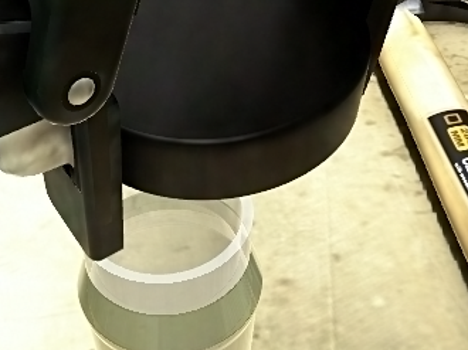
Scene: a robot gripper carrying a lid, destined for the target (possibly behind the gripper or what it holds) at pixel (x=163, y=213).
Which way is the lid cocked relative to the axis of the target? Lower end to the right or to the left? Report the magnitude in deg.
0 degrees
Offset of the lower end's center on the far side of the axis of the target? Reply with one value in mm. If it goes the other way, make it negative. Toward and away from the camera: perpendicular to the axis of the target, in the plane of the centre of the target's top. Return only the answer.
-4
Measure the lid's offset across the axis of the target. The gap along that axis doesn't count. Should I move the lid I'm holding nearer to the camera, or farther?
I should move it farther.
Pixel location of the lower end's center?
(209, 100)
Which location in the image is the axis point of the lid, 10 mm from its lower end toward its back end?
(210, 49)
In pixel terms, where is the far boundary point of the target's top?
(162, 152)
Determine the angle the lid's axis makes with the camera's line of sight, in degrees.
53
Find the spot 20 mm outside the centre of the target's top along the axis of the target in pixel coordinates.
(158, 144)
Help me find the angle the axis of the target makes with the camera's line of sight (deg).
43
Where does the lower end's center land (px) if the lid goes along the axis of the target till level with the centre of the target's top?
(208, 225)
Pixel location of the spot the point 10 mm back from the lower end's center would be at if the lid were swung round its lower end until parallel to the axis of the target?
(210, 49)
